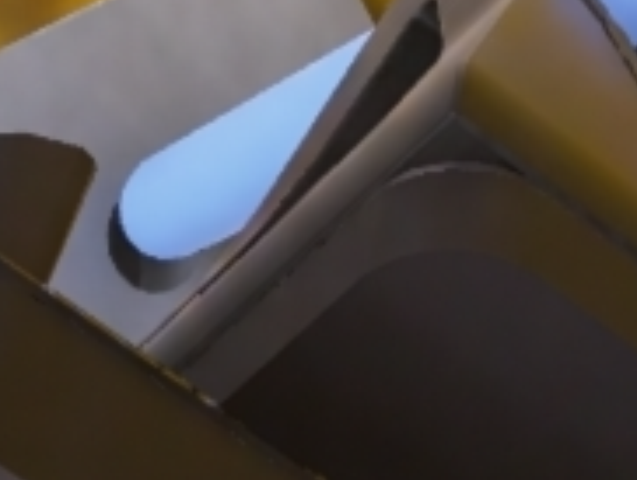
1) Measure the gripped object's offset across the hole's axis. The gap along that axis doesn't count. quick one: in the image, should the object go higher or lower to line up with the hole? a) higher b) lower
b
